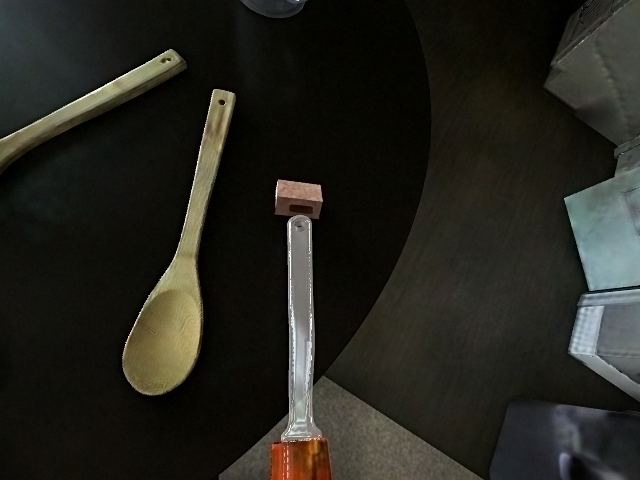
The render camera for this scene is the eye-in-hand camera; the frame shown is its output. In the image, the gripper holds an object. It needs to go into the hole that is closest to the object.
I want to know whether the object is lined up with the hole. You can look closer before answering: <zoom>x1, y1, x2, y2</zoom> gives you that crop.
<zoom>250, 170, 370, 290</zoom>
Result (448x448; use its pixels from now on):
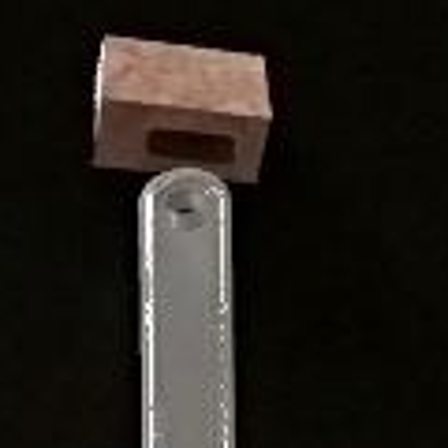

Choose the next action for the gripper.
Tilt the object's back end 8.5 deg towards the camera, pivoting on its leading end. Twist it 16.6 deg clockwise, as seen from its back end. Move the object 2 mm right and 5 mm away from the camera. Then slide it straight in.

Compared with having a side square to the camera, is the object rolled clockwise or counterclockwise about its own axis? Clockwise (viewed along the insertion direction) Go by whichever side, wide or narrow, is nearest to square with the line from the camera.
Counterclockwise

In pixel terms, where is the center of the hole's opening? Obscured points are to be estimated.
(192, 146)

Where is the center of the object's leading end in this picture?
(184, 174)

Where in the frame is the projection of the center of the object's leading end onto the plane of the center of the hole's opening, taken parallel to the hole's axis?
(182, 131)

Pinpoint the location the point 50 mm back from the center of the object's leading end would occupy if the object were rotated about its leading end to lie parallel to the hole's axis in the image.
(189, 319)
